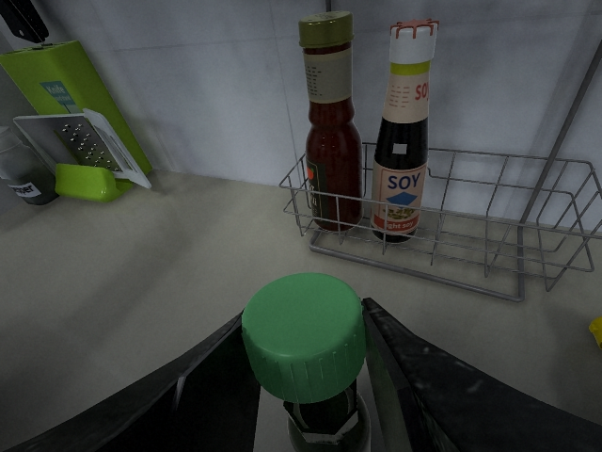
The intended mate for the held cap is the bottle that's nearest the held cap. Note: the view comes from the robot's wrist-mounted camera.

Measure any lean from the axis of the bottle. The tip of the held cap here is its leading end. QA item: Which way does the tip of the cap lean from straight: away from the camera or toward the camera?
The tip leans 15° toward the camera.
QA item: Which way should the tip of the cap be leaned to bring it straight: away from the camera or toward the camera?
The tip should be leaned 15° away from the camera.
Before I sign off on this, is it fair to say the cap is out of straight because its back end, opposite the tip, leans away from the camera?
Yes
